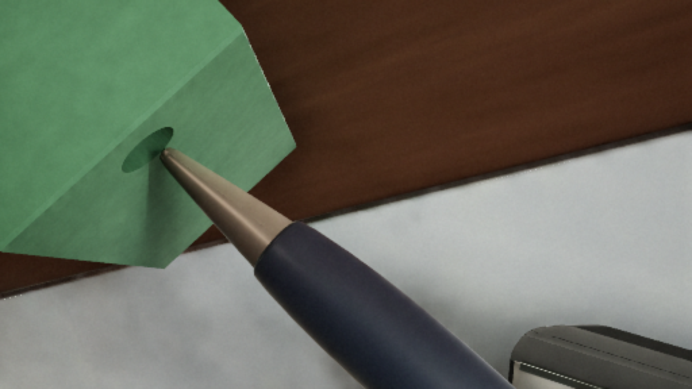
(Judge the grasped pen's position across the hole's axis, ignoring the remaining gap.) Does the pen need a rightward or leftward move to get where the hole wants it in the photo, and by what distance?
Leftward, 1.1 mm

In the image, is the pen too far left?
No

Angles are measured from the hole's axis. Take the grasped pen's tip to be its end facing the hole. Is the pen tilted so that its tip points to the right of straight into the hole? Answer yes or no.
no

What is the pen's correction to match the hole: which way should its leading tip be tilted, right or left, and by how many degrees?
Right, 6 degrees

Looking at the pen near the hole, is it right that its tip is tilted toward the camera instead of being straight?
No

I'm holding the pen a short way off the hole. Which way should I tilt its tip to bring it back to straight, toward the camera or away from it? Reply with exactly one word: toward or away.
toward

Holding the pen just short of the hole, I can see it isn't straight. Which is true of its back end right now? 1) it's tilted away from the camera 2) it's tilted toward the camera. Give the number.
2

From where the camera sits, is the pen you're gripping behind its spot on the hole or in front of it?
Behind

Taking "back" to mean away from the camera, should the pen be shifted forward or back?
forward

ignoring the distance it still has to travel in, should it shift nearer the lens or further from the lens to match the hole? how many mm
nearer the lens, 1.1 mm
